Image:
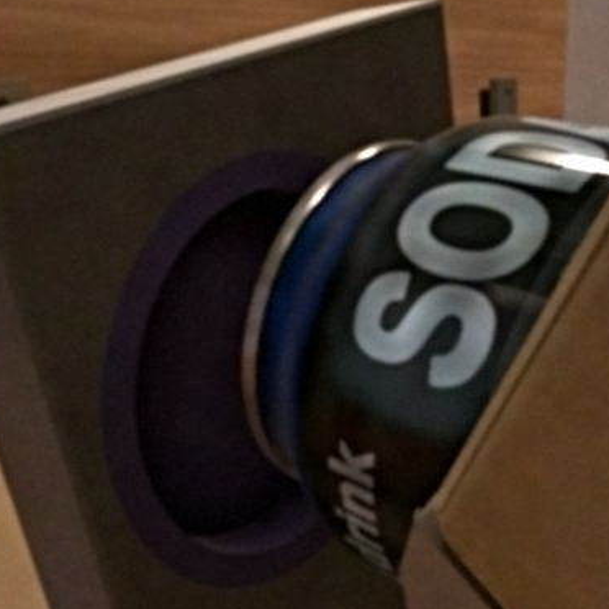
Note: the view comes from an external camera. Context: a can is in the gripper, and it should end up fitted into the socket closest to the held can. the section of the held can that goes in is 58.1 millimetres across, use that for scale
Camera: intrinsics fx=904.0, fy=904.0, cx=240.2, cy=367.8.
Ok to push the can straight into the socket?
No. Tilt the can's tail end 9.1 deg up in the image and 2.2 deg toward the camera, pivoting on its leading end. Move the can 11 mm down in the image and 4 mm toward the camera. Then guide it straight in.
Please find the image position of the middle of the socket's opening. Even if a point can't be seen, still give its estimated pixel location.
(280, 374)
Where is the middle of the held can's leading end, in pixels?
(364, 317)
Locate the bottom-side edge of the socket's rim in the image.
(248, 553)
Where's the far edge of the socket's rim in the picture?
(386, 388)
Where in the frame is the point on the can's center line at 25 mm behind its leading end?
(505, 366)
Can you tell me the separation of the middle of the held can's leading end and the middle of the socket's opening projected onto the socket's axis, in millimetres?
12 mm
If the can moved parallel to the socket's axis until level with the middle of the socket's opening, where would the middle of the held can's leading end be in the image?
(308, 309)
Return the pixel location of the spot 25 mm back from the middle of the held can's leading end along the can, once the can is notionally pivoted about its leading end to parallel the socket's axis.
(509, 337)
